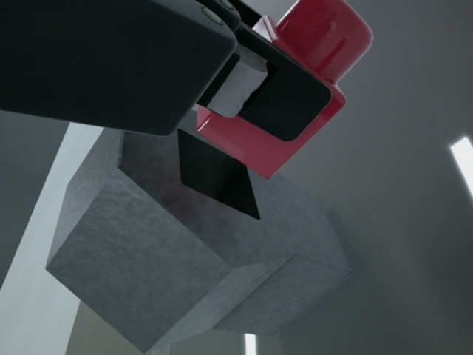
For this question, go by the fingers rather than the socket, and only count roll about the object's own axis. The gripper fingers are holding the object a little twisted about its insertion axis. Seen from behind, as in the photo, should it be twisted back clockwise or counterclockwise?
Counterclockwise

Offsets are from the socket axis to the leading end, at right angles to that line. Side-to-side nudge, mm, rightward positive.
5.2 mm

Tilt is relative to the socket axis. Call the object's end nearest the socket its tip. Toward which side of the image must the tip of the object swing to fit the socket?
Right

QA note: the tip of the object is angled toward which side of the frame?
Left

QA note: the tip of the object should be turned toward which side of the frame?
Right

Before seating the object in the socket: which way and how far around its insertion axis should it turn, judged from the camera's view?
counterclockwise 6.8°
